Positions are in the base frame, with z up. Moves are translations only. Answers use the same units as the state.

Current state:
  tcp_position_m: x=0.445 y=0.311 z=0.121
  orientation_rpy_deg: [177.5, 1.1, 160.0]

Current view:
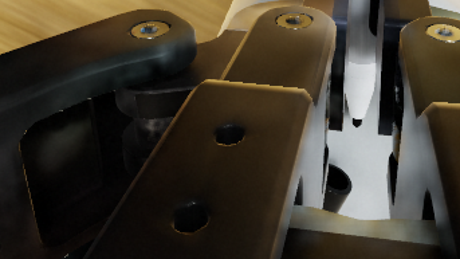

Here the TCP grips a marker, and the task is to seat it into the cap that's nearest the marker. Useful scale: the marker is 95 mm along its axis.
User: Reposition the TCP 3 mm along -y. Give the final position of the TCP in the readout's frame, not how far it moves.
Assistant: x=0.445 y=0.308 z=0.121
